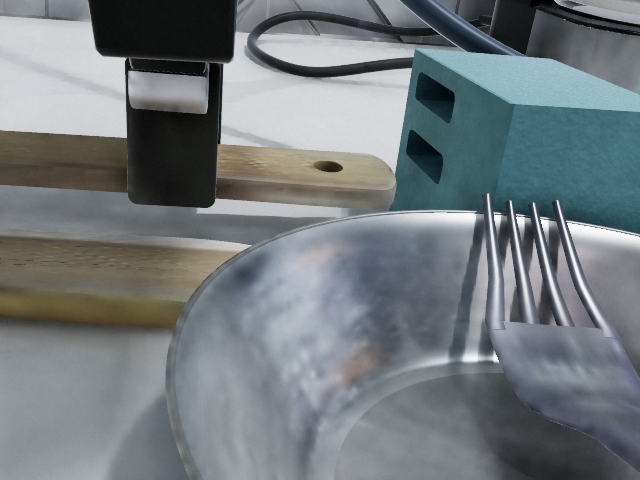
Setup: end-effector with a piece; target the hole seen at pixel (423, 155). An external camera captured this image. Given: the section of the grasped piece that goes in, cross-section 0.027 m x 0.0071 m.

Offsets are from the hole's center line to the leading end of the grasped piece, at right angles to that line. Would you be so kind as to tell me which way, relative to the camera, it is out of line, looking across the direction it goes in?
Away from the camera

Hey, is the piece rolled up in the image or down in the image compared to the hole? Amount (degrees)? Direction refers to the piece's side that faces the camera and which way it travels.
Down, 3.9 degrees

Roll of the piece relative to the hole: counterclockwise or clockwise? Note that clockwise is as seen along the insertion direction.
Clockwise

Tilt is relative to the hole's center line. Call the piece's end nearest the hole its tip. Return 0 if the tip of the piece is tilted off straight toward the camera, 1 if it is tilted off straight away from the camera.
0

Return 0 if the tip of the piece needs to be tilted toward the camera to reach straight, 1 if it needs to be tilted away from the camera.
1

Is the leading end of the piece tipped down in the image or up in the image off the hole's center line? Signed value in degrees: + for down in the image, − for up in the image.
1.3

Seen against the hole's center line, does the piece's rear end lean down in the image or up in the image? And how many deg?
Up, 1.3 degrees
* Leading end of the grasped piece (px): (393, 181)
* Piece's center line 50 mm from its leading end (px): (214, 171)
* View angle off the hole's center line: 68.3 degrees
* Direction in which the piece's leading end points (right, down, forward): [0.99, 0.04, 0.16]
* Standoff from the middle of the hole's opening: 7.7 mm
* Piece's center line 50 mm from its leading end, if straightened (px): (215, 175)
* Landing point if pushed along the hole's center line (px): (418, 182)
